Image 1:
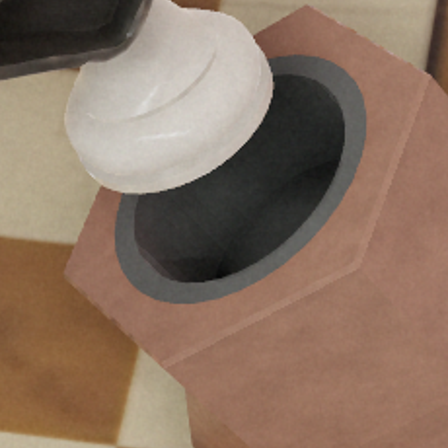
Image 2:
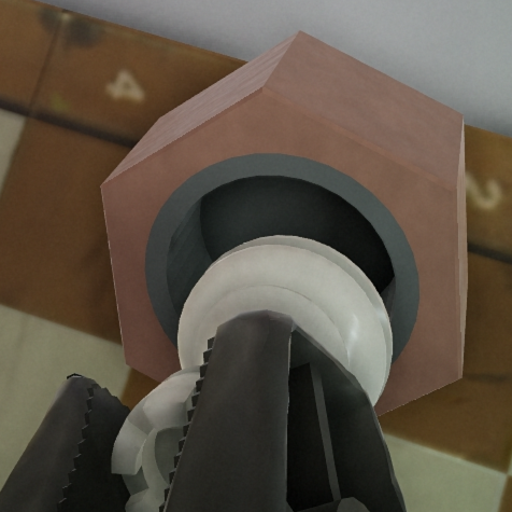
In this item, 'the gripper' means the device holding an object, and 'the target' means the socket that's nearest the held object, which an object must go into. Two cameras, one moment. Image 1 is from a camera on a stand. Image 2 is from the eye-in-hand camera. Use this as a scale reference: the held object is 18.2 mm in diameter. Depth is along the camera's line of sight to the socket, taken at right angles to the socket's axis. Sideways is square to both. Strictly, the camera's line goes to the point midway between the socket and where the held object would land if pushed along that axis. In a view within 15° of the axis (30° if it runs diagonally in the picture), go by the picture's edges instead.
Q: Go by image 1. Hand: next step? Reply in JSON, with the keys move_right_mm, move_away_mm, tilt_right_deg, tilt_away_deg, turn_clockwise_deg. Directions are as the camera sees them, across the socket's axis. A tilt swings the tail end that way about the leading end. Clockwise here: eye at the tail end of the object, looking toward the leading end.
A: {"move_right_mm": 0.2, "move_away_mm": 3.7, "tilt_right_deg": -11, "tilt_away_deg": 1, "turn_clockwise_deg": 0}
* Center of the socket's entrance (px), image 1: (236, 176)
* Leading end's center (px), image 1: (179, 119)
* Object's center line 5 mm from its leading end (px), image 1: (154, 78)
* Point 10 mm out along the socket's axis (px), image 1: (174, 111)
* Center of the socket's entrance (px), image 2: (278, 283)
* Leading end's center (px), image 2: (290, 334)
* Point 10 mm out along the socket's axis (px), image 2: (257, 336)
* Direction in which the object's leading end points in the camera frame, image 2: [0.30, -0.15, 0.94]
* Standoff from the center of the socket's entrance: 11.7 mm
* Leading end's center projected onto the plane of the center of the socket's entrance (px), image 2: (312, 272)
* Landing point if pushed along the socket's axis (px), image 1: (252, 196)
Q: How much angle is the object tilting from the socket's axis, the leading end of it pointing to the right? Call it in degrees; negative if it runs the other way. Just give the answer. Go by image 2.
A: 7
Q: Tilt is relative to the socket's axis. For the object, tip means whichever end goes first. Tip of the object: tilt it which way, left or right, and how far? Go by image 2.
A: 7° to the left
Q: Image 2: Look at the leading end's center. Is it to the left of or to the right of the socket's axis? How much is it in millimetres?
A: Right, 2.7 mm
